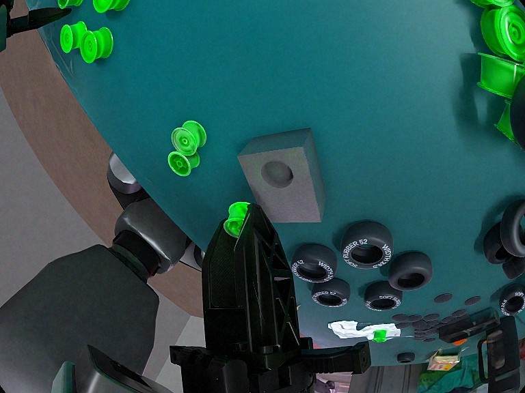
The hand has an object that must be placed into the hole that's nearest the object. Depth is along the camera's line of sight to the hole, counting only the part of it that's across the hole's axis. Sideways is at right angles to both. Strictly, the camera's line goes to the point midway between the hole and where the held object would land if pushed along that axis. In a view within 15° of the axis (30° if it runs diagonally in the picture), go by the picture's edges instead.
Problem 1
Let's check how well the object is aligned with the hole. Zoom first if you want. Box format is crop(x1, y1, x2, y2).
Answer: crop(180, 120, 300, 240)
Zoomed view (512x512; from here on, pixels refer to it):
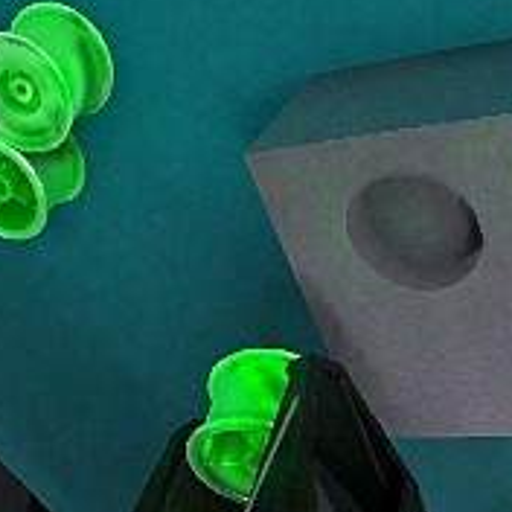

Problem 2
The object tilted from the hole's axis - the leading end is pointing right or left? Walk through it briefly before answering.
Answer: Leading end at [280, 397]
10 mm back along its center line: [264, 454]
If it were straight, that would be at [251, 447]
The difference has a component of 15.2 px right
At about 7.59 px/mm, that's 15.2 / 7.59 = 2.0 mm
Its back end leans asin(2.0 / 10) = 12° that way, so its leading end points left
Final answer: left

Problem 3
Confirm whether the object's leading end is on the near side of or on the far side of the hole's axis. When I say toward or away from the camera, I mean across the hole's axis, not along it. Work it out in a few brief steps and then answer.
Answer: Leading end at [280, 397], hole at [412, 233]
Gap along the axis ≈ 30.9 mm
Pushed straight in, it lands at [353, 268]
Its miss has a component of 59.6 px to the far side
Scale that way ≈ 4.9 px/mm
Offset = 59.6 / 4.9 = 12.2 mm
Final answer: far side
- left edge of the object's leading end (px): [210, 372]
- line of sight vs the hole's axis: 38 deg
